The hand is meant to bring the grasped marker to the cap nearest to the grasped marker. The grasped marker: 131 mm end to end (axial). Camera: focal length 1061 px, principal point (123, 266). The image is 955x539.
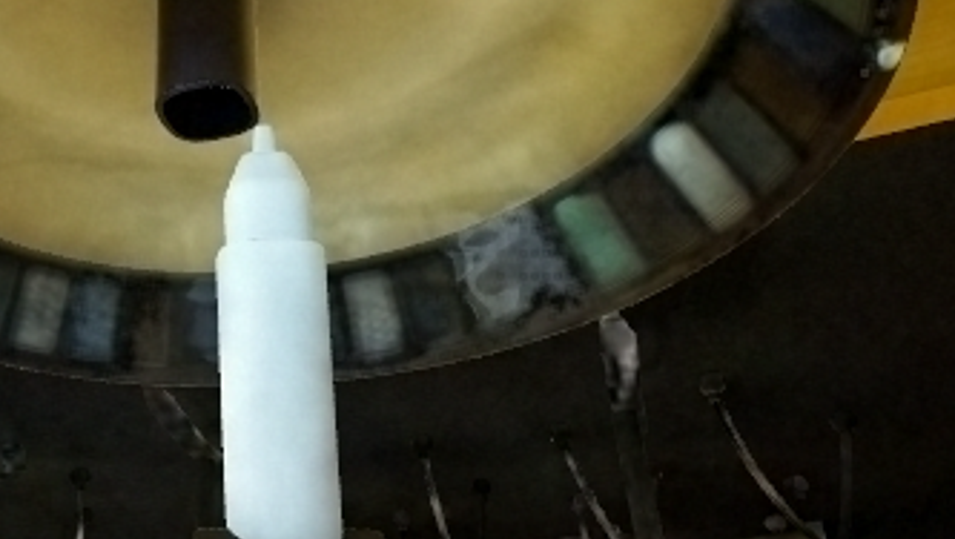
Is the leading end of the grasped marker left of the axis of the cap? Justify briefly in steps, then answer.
Leading end at (263, 125), cap at (207, 112)
Gap along the axis ≈ 2.5 mm
Pushed straight in, it lands at (262, 114)
Its miss has a component of 55.1 px right
Scale that way ≈ 5.59 px/mm
Offset = 55.1 / 5.59 = 9.9 mm
=> no
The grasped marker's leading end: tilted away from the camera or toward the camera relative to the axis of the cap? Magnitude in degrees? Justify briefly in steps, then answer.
If it were straight, the grasped marker would be seen about 56° from end-on
It's seen about 63° from end-on
Its tail end leans 63 - 56 = 7° away from the camera, so its leading end points toward the camera
=> 7 degrees toward
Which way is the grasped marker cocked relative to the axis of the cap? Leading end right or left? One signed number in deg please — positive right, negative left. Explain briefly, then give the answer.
Leading end at (263, 125)
50 mm back along its center line: (276, 400)
If it were straight, that would be at (275, 389)
The difference has a component of 2.0 px right
At about 6.29 px/mm, that's 2.0 / 6.29 = 0.3 mm
Its tail end leans asin(0.3 / 50) = 0° that way
=> 0
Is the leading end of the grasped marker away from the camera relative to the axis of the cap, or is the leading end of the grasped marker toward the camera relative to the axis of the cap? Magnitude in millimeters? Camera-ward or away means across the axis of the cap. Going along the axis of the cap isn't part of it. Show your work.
Leading end at (263, 125), cap at (207, 112)
Gap along the axis ≈ 2.5 mm
Pushed straight in, it lands at (262, 114)
Its miss has a component of 4.1 px away from the camera
Scale that way ≈ 3.23 px/mm
Offset = 4.1 / 3.23 = 1.3 mm
=> 1.3 mm away
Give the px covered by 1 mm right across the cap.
5.6
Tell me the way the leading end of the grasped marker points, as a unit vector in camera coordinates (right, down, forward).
[0.00, -0.94, 0.34]
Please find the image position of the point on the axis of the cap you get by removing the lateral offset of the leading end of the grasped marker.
(207, 124)
